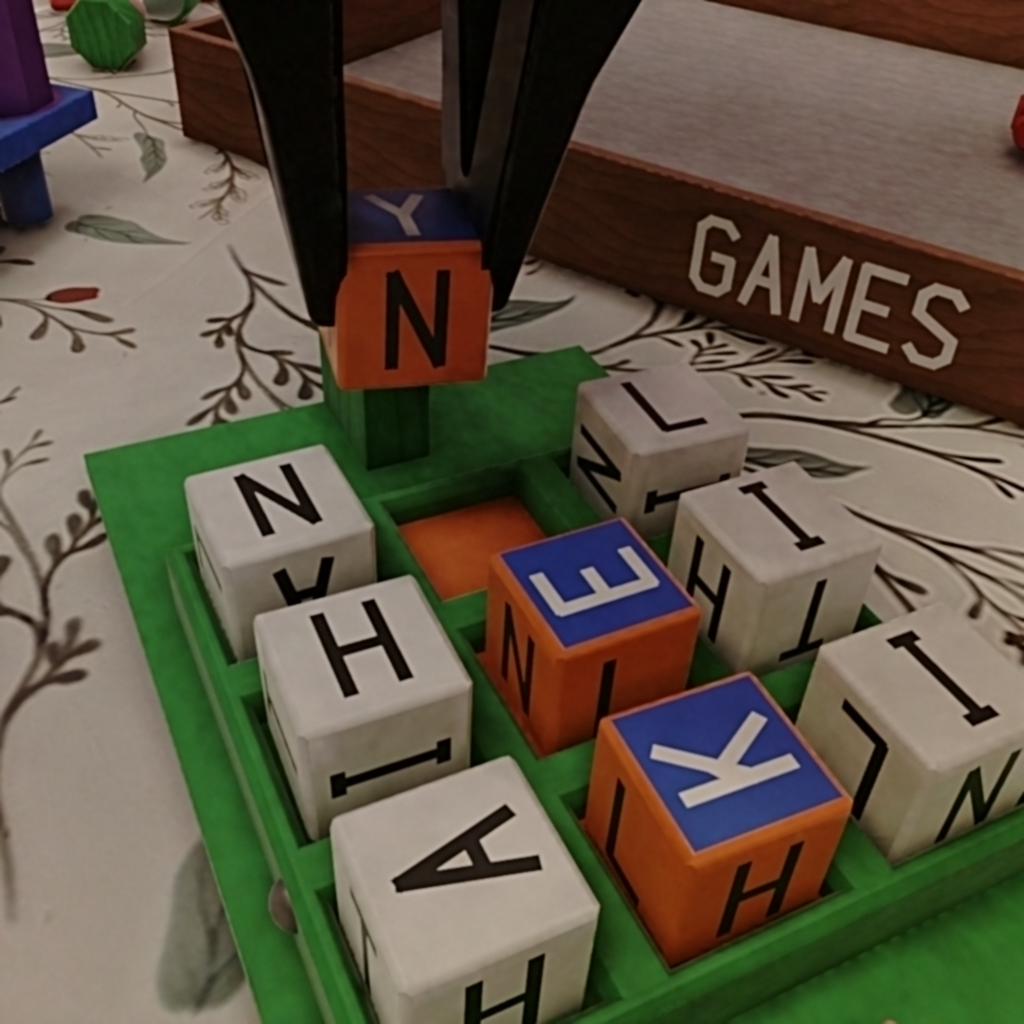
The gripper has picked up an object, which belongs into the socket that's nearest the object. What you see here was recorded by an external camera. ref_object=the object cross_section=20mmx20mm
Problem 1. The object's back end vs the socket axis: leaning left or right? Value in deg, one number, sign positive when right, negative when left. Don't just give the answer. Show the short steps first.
Lower end at (399, 353)
20 mm back along its center line: (403, 214)
If it were straight, that would be at (396, 217)
The difference has a component of 6.5 px right
At about 7.89 px/mm, that's 6.5 / 7.89 = 0.8 mm
Its back end leans asin(0.8 / 20) = 2° that way, so its lower end points left
=> +2
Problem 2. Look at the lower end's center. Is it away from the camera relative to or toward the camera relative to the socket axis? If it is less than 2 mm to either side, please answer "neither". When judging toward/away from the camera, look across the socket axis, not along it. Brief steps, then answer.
Lower end at (399, 353), socket at (482, 527)
Gap along the axis ≈ 25.8 mm
Pushed straight in, it lands at (402, 498)
Its miss has a component of 28.7 px away from the camera
Scale that way ≈ 4.22 px/mm
Offset = 28.7 / 4.22 = 6.8 mm
=> Away
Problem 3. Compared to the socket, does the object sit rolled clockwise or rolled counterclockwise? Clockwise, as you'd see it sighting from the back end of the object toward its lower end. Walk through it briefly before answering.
Across its lower end, its midline runs from (326, 358) to (469, 349)
Matched to the socket, that would run from (329, 364) to (465, 343)
So it's rolled about 10° clockwise
=> Clockwise
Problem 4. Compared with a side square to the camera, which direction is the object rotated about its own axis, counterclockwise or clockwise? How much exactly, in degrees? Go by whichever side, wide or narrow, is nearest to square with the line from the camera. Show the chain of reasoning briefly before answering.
Across its lower end, its midline runs from (326, 358) to (469, 349)
Square to the camera, that would run from (326, 350) to (471, 356)
So it's rolled about 12° counterclockwise
=> 12° counterclockwise
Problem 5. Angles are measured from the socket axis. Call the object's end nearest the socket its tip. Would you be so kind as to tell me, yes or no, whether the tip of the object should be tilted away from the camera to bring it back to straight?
Yes
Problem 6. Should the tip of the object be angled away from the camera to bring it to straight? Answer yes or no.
yes
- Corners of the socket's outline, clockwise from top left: (380, 501), (518, 465), (589, 555), (441, 600)
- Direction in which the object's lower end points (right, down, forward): [-0.08, 0.81, 0.59]
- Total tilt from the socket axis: 4°
